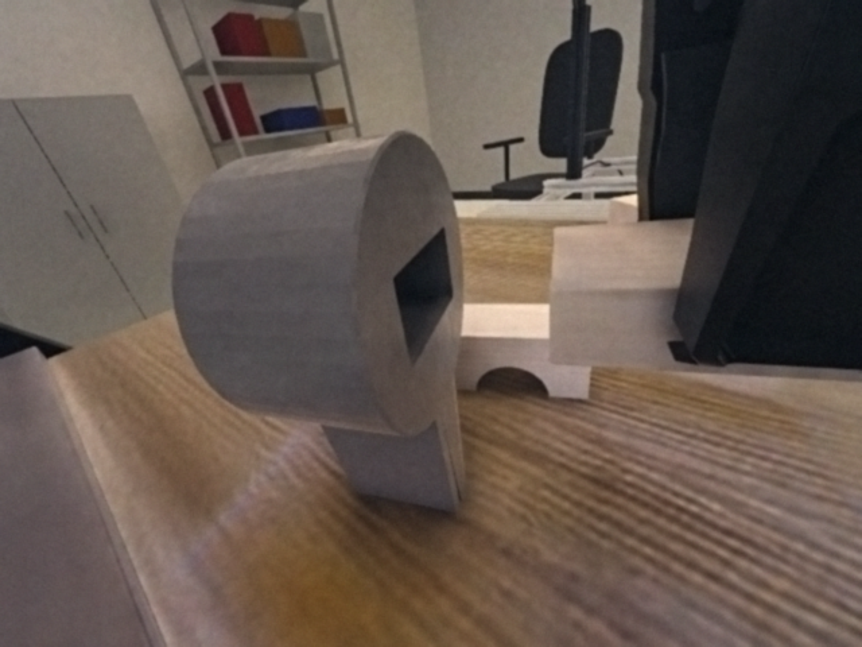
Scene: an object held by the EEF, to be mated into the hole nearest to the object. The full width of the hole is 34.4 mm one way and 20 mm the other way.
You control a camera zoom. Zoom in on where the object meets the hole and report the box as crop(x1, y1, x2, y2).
crop(290, 70, 730, 510)
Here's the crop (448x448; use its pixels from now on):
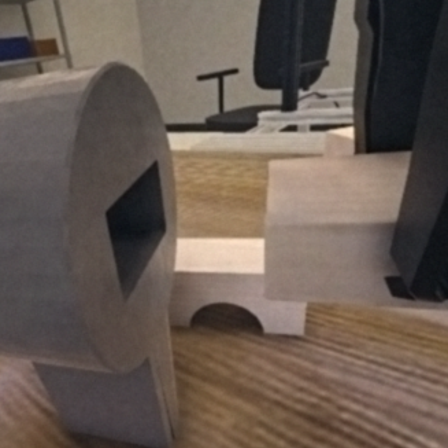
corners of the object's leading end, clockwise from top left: (268, 159), (267, 222), (263, 301), (264, 222)
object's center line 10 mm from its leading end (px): (325, 221)
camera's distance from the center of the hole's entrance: 8.2 cm
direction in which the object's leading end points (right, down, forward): [-0.94, -0.02, 0.33]
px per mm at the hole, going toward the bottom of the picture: 4.5
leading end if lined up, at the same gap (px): (266, 222)
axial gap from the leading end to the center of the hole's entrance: 26 mm
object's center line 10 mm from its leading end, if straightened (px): (324, 221)
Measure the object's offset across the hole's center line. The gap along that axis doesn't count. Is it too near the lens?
Yes
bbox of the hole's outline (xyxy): [104, 158, 166, 305]
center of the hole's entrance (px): (142, 223)
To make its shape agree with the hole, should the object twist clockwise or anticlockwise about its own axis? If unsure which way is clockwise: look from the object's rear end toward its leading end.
clockwise
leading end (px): (266, 222)
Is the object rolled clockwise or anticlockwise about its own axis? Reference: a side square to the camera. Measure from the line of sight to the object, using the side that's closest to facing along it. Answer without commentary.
anticlockwise
